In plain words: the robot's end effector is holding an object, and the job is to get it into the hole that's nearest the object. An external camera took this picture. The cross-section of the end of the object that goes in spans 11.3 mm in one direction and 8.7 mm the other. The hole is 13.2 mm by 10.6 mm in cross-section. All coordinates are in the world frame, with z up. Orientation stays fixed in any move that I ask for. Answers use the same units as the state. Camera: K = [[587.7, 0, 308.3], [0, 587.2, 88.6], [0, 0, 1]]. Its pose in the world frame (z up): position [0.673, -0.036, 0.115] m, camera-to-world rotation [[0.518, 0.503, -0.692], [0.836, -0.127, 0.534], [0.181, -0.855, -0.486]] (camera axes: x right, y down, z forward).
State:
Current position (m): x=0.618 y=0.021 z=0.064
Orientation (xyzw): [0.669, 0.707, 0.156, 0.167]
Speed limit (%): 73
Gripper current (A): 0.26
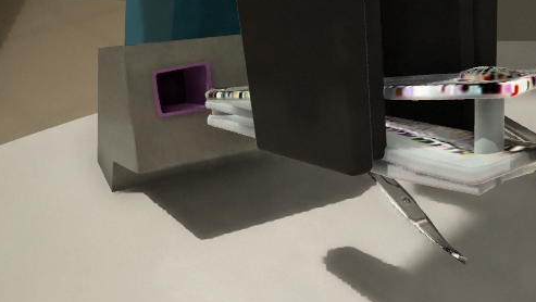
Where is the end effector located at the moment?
x=0.618 y=0.021 z=0.064
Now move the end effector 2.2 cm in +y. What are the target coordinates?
x=0.618 y=0.043 z=0.064
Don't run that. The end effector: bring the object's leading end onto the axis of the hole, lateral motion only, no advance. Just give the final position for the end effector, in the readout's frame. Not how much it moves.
x=0.617 y=0.021 z=0.066
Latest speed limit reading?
73%
